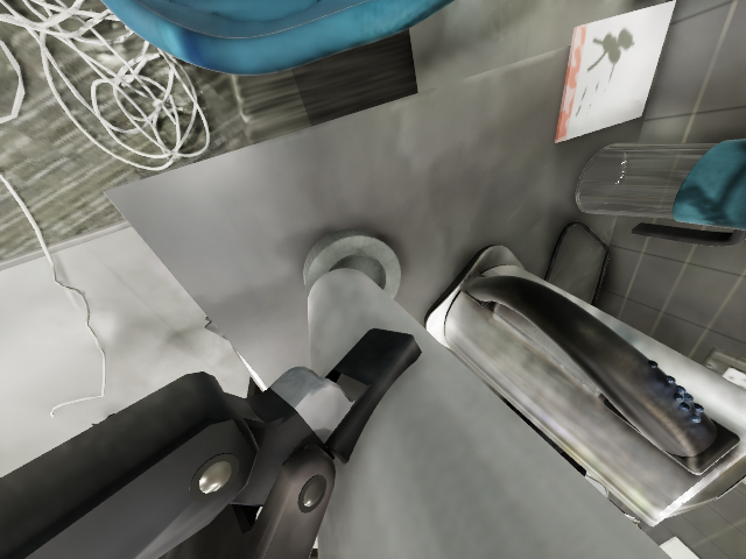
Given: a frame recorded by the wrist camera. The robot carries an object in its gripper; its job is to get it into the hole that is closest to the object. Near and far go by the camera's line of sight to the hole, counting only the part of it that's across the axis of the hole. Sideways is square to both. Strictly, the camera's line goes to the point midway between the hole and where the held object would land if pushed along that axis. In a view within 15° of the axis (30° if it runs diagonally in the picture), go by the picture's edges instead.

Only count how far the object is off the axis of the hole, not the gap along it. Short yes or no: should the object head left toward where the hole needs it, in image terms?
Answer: No
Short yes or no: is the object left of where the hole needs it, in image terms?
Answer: Yes
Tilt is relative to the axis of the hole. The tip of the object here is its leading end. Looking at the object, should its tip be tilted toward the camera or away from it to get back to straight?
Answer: toward
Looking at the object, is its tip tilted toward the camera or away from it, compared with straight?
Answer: away
